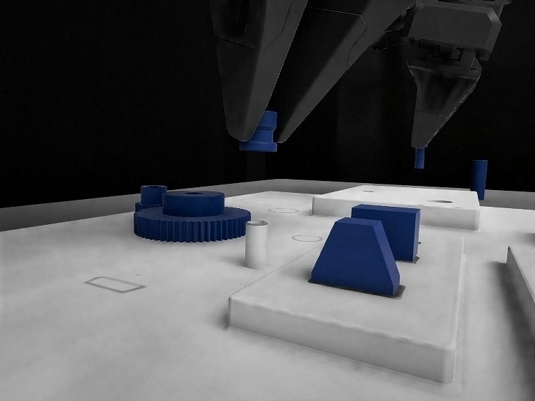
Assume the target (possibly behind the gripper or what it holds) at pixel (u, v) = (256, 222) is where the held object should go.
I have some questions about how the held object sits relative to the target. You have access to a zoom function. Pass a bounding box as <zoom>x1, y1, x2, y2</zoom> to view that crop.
<zoom>170, 100, 310, 240</zoom>
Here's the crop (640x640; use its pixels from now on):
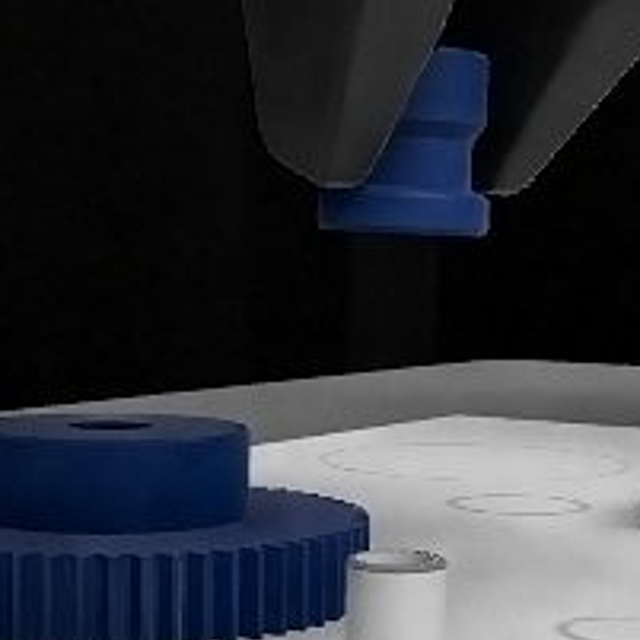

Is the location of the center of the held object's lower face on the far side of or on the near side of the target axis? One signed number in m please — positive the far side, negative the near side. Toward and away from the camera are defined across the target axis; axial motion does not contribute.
0.0085

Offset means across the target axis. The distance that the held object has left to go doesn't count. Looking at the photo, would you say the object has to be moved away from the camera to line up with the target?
No

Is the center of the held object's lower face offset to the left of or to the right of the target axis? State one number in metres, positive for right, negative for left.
-0.0001
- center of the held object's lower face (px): (402, 233)
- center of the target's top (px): (397, 557)
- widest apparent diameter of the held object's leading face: 170 px
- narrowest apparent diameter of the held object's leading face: 1 px
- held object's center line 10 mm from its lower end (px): (407, 113)
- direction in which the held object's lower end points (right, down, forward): [-0.05, 0.99, 0.13]
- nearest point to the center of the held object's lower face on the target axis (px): (404, 231)
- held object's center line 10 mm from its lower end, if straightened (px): (404, 114)
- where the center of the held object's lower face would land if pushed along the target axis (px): (395, 540)
